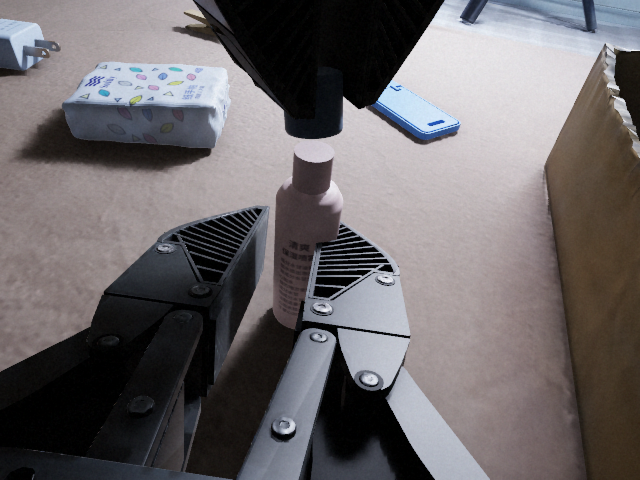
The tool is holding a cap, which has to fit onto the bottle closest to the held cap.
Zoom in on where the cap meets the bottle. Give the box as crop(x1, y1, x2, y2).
crop(230, 70, 350, 190)
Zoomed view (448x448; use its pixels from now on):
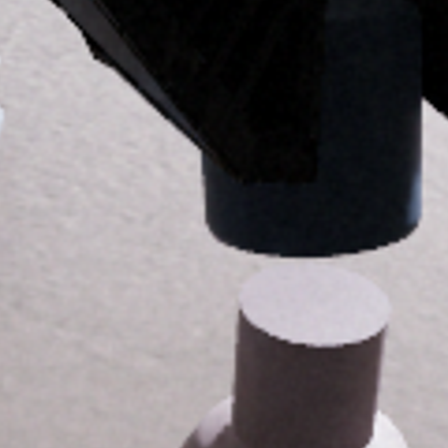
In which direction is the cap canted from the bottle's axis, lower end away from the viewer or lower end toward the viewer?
Toward
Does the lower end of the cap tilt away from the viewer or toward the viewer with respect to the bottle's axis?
Toward
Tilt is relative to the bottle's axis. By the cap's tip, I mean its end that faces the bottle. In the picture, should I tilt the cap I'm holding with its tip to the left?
Yes
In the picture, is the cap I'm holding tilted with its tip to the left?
No
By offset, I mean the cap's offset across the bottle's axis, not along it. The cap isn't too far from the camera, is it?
No, it isn't.
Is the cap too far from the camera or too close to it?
Too close to the camera, by 3.9 mm.
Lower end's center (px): (314, 229)
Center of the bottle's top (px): (314, 302)
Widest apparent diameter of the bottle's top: 152 px
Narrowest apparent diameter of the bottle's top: 80 px
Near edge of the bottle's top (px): (311, 344)
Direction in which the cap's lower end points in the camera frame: [0.03, 0.86, 0.50]
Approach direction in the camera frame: [-0.09, 0.73, 0.68]
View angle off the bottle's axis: 59°
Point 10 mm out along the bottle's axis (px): (326, 180)
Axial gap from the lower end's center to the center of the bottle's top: 0.0083 m
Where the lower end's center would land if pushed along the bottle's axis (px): (305, 330)
